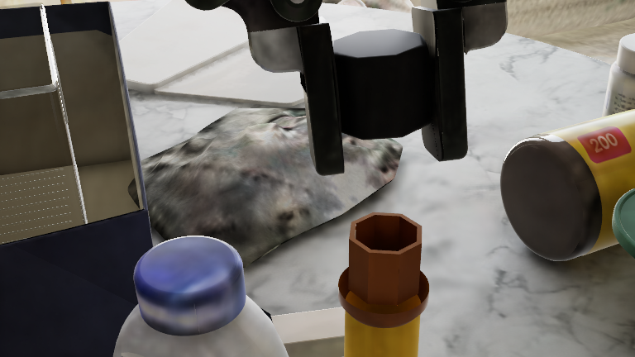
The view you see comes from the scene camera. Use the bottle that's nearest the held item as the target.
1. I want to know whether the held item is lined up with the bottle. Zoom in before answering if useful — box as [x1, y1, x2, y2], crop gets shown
[210, 0, 510, 300]
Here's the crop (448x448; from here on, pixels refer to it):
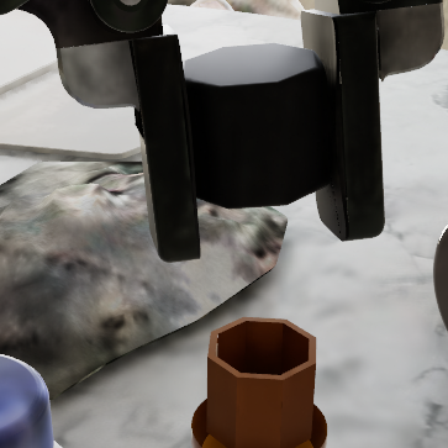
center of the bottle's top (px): [262, 347]
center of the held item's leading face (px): [256, 182]
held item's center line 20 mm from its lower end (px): [249, 71]
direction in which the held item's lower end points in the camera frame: [0.10, 0.89, 0.44]
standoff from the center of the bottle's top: 36.2 mm
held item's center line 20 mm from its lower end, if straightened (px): [260, 74]
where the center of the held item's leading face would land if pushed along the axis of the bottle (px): [251, 352]

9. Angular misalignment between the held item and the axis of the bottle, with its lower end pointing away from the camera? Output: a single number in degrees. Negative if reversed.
-4

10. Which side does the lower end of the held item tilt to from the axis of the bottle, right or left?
right

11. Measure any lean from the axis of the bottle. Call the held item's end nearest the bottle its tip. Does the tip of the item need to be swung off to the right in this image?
No.

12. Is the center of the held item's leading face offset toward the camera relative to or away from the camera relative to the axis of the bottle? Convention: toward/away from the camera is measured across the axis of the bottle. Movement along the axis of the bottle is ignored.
toward

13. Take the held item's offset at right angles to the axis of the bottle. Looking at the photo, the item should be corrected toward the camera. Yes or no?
No
